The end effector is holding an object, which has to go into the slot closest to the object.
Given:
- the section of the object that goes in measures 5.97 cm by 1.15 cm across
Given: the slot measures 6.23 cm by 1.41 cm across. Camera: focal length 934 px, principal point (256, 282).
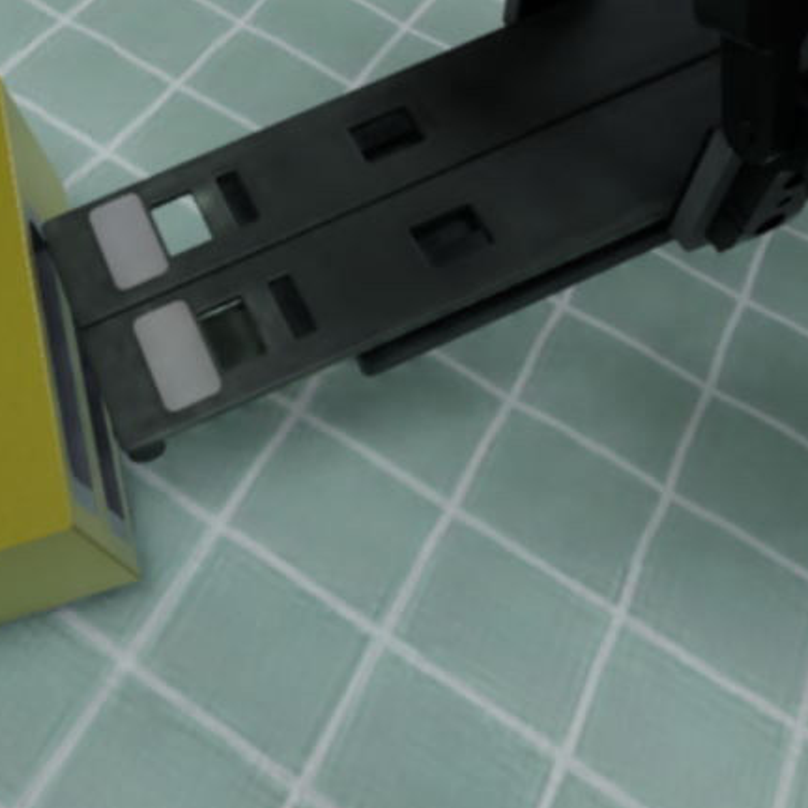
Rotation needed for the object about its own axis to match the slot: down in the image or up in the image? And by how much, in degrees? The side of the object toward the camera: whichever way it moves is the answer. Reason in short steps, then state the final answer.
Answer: Across its leading end, its midline runs from (46, 234) to (128, 461)
Matched to the slot, that would run from (46, 235) to (128, 461)
So it's rolled about 1° down in the image
So: 1° up
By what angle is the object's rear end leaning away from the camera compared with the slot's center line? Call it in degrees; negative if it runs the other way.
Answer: 5
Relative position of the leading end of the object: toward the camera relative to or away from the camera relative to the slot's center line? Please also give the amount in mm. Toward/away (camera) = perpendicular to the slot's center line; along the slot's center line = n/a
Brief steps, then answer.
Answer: Leading end at (84, 339), slot at (59, 348)
Gap along the axis ≈ 5.6 mm
Pushed straight in, it lands at (59, 347)
Its miss has a component of 0.4 px away from the camera
Scale that way ≈ 1.09 px/mm
Offset = 0.4 / 1.09 = 0.4 mm
So: 0.4 mm away
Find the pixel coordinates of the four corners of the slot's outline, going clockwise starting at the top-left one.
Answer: (27, 215), (49, 247), (94, 494), (71, 473)
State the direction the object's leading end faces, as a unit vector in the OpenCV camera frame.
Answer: [-0.91, 0.40, -0.08]
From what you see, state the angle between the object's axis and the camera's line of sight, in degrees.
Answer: 84
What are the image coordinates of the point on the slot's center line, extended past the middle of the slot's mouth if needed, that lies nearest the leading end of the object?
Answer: (84, 340)
